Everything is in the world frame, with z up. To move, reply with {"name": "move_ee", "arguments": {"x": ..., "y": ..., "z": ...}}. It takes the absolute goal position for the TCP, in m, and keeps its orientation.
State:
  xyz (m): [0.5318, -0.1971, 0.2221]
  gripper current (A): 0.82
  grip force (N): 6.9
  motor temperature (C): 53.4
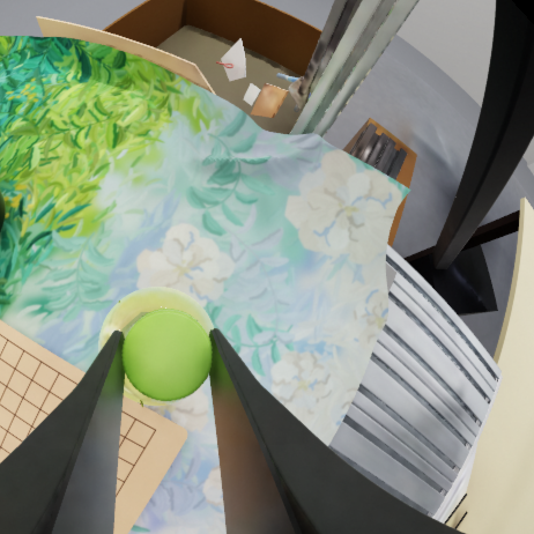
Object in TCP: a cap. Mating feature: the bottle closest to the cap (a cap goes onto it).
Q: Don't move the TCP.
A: {"name": "move_ee", "arguments": {"x": 0.5318, "y": -0.1971, "z": 0.2221}}

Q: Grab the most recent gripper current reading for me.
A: 0.82 A
